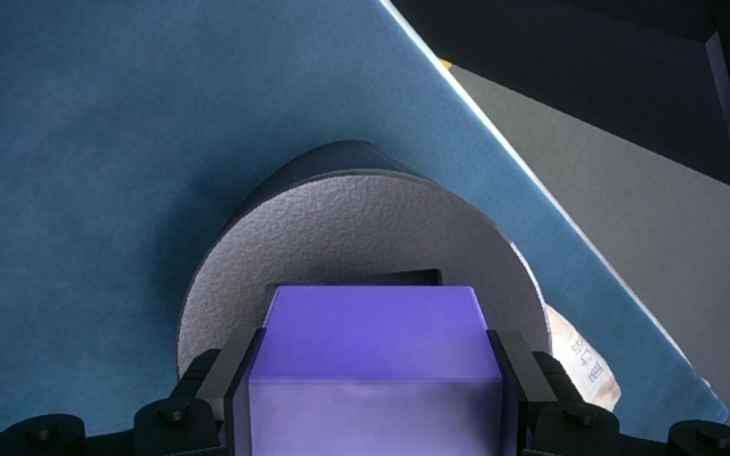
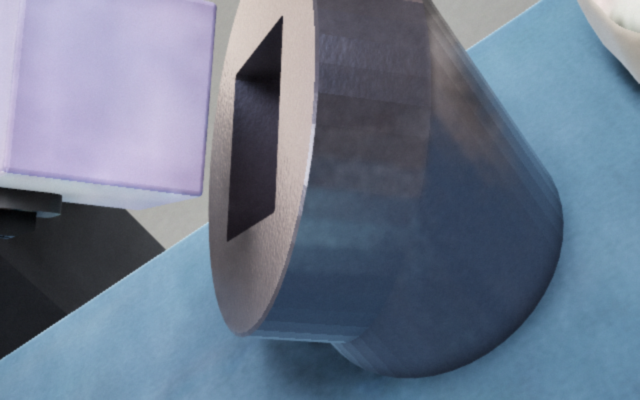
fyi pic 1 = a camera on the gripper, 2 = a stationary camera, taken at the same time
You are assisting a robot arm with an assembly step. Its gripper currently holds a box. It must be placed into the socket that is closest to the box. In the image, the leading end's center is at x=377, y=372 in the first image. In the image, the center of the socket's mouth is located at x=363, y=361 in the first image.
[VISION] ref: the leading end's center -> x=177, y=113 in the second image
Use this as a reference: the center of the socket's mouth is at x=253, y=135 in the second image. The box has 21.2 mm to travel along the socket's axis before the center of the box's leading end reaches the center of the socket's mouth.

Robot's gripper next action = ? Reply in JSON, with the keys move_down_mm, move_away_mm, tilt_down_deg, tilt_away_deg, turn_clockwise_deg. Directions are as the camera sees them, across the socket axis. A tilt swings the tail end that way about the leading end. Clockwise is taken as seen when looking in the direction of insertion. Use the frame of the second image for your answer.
{"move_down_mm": 3.6, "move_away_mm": -4.3, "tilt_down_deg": 2, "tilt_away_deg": 9, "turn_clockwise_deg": -5}
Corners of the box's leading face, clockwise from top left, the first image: x=276, y=284, x=476, y=283, x=470, y=453, x=285, y=454
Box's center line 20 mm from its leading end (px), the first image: x=377, y=411
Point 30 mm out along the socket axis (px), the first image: x=360, y=396
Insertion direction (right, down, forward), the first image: [0.02, -0.11, 0.99]
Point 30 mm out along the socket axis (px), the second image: x=147, y=122
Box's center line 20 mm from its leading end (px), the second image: x=107, y=101
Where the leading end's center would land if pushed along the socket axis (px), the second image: x=251, y=122
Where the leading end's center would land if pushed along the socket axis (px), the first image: x=377, y=349
